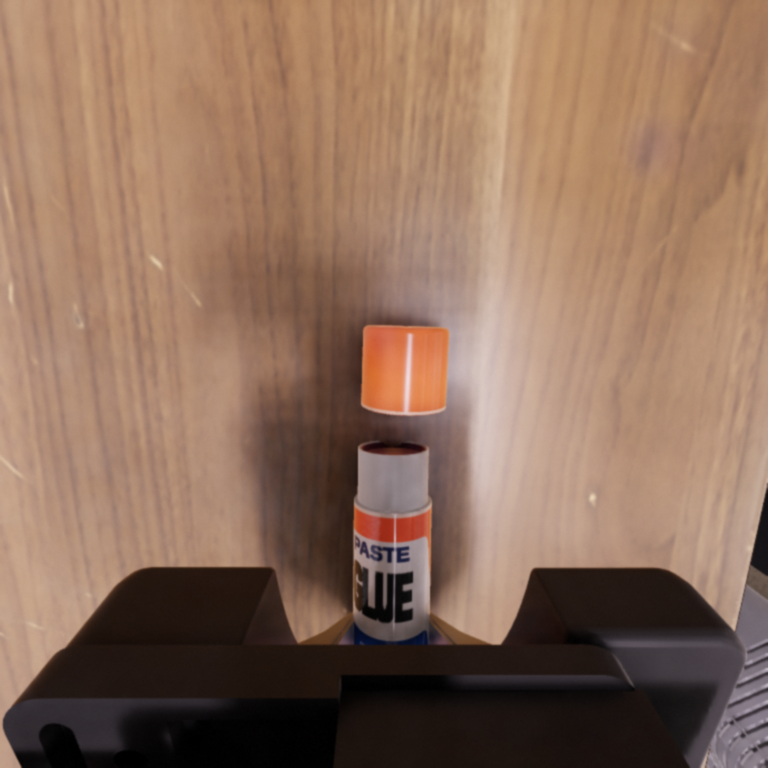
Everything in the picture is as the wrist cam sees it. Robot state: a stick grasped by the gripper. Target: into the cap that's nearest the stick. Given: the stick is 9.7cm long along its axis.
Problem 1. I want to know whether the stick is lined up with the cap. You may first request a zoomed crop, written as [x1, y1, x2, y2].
[250, 300, 610, 660]
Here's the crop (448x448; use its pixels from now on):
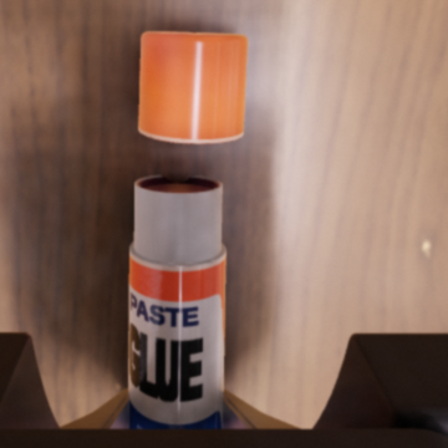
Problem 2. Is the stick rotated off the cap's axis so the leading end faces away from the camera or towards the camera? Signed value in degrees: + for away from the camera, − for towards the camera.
6.5
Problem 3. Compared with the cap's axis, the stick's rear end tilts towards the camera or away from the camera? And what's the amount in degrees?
towards, 6.5 deg
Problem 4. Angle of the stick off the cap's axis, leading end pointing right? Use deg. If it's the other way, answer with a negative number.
-1.4
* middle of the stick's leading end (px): (178, 182)
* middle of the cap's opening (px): (190, 130)
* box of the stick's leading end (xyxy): [134, 173, 221, 193]
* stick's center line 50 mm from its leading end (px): (176, 358)
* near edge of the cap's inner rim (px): (190, 142)
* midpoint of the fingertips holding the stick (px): (171, 401)
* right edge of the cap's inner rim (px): (239, 132)
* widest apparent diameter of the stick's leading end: 87 px
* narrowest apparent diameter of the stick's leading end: 19 px
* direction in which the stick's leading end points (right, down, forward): [0.01, -1.00, -0.06]
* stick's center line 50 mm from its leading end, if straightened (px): (172, 346)
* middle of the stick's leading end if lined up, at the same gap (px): (188, 187)
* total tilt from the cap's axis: 6.6 deg
